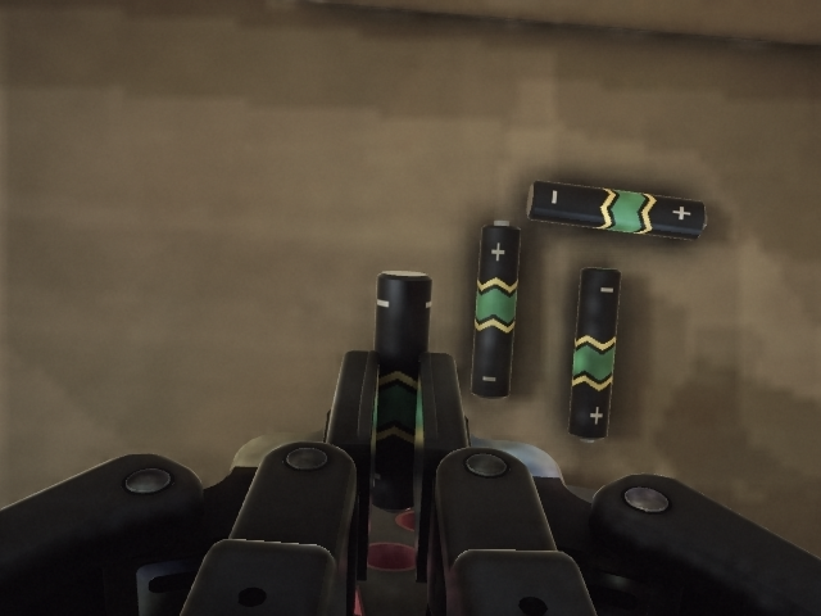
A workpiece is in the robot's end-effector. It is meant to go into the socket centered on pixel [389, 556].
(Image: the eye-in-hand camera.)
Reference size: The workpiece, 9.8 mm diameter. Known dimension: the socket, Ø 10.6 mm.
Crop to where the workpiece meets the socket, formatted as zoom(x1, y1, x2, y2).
zoom(220, 266, 570, 616)
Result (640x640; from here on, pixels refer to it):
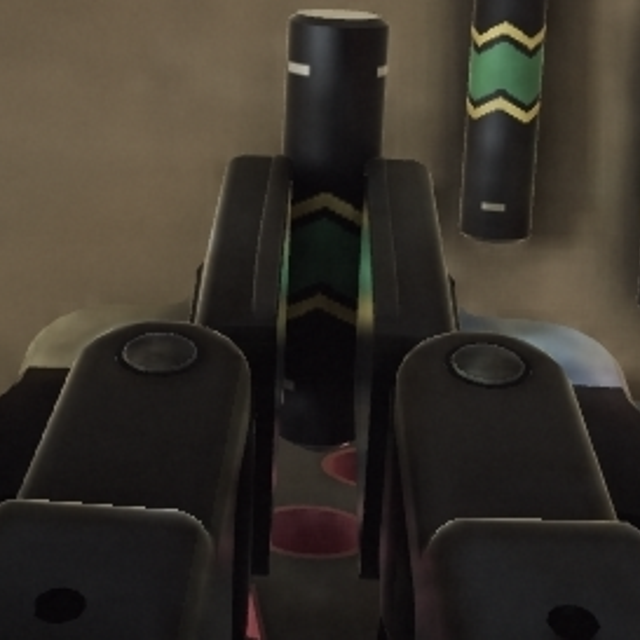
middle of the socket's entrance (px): [311, 530]
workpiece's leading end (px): [317, 444]
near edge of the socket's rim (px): [309, 554]
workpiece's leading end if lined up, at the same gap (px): [315, 470]
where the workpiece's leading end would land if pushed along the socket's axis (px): [312, 501]

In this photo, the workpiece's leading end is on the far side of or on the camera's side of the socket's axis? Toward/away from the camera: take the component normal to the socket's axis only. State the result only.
far side

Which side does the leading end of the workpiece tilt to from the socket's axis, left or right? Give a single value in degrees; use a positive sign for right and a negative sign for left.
+1

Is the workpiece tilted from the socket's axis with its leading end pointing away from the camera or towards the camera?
away
